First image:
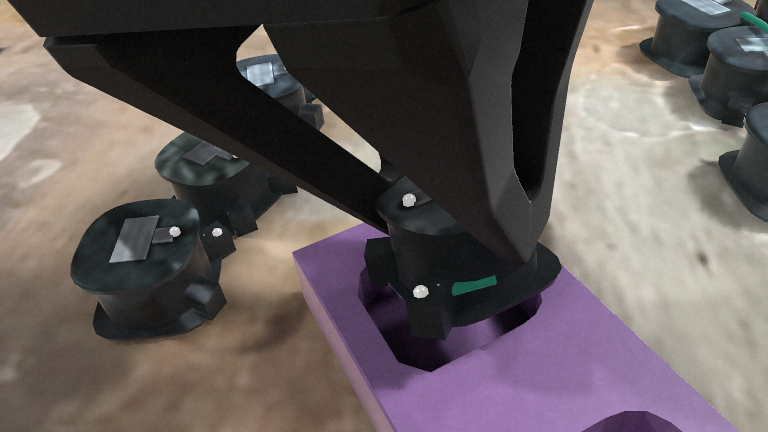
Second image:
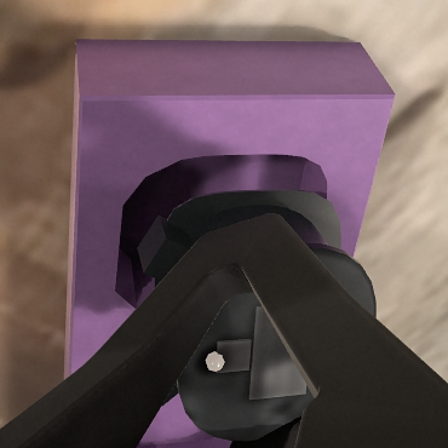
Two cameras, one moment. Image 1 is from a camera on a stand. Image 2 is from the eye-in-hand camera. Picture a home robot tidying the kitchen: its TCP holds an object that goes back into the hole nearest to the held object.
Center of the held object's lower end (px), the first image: [459, 270]
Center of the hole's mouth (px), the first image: [443, 285]
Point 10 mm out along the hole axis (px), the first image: [443, 256]
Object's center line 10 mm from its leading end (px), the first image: [453, 233]
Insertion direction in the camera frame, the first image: [0.08, 0.73, 0.68]
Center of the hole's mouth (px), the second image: [222, 234]
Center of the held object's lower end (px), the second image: [237, 280]
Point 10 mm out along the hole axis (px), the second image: [232, 273]
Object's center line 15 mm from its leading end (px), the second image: [260, 328]
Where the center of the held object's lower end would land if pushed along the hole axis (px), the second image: [229, 249]
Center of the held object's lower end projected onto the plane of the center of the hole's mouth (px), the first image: [459, 293]
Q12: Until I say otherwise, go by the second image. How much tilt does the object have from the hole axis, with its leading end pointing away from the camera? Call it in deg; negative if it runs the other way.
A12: 14
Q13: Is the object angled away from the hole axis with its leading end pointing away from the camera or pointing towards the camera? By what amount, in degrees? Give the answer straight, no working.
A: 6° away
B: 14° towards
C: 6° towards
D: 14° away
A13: D
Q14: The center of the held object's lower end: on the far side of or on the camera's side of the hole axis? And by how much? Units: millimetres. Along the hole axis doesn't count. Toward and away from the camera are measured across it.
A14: 4 mm to the far side
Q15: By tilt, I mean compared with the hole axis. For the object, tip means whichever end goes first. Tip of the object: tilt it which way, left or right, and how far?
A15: 6° to the right
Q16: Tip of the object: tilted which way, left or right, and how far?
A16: 6° to the left
